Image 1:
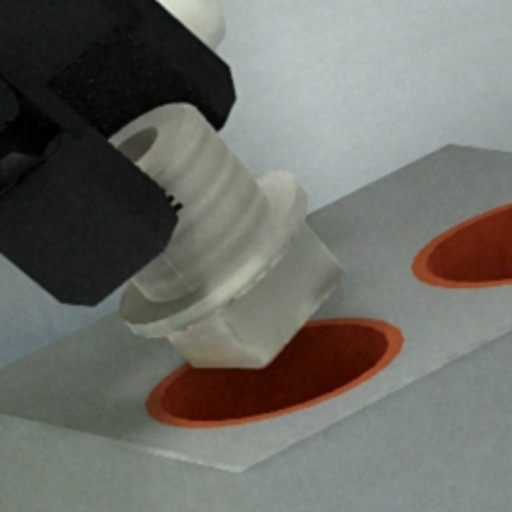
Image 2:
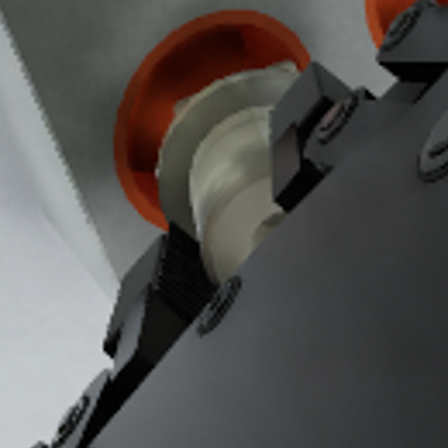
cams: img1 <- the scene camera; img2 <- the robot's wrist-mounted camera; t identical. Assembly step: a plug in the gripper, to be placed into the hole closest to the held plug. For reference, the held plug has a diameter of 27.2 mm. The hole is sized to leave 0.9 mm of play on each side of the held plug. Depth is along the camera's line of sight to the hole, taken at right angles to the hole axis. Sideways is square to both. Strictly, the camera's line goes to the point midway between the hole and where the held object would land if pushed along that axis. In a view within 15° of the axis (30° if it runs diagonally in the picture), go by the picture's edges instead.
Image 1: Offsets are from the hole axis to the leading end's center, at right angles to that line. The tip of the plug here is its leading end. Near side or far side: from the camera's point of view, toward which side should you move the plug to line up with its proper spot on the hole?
Near side
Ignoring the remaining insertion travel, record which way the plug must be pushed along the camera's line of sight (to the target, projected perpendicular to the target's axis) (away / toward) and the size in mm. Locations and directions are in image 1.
Toward, 0.7 mm
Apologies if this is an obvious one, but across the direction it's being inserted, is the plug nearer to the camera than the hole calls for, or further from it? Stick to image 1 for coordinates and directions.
further
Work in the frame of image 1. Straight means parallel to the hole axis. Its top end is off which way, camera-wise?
Toward the camera.
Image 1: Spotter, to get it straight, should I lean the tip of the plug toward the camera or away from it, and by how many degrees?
Toward the camera, 5°
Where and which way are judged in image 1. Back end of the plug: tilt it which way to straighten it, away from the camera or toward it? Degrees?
Away from the camera, 5°
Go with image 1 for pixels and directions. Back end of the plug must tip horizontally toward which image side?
Right
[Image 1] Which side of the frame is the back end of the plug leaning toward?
Left
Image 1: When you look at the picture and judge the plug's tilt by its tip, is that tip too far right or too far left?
The tip is too far right.
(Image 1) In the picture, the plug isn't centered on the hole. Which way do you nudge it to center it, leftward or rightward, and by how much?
Leftward, 1.4 mm
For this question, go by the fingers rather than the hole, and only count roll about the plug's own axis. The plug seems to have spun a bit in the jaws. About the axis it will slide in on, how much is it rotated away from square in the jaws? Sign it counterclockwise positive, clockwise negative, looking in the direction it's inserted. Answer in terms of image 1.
-30°
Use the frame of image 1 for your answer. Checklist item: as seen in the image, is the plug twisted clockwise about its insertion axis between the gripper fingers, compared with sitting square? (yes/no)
Yes
